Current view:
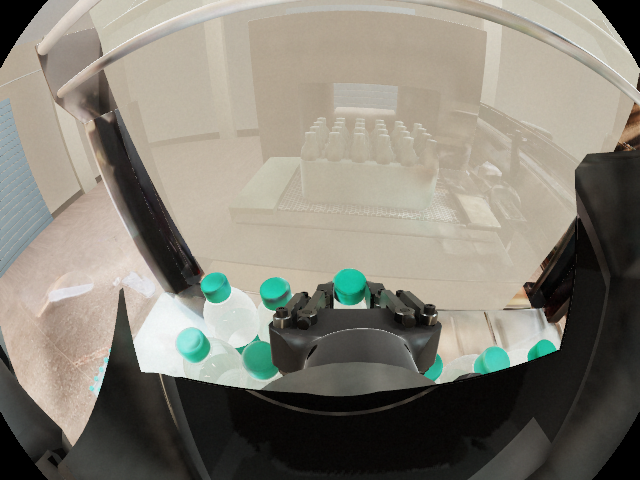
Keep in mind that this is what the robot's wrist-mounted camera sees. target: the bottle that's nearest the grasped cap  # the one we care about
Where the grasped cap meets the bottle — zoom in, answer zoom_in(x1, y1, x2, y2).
zoom_in(300, 250, 400, 350)
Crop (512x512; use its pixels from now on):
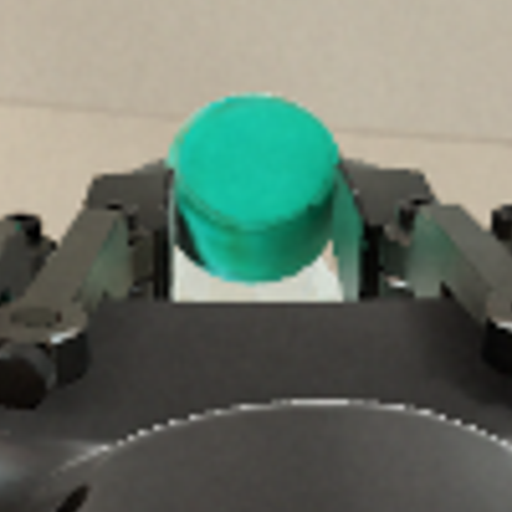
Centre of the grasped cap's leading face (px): (252, 213)
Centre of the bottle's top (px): (252, 232)
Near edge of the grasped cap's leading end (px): (245, 286)
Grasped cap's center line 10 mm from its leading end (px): (253, 182)
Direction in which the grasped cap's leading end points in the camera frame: [0.06, 0.71, 0.70]
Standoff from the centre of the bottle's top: 2.5 mm
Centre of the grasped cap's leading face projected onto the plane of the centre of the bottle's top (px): (251, 221)
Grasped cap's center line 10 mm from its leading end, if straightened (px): (255, 178)
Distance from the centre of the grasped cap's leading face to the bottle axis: 2.5 mm
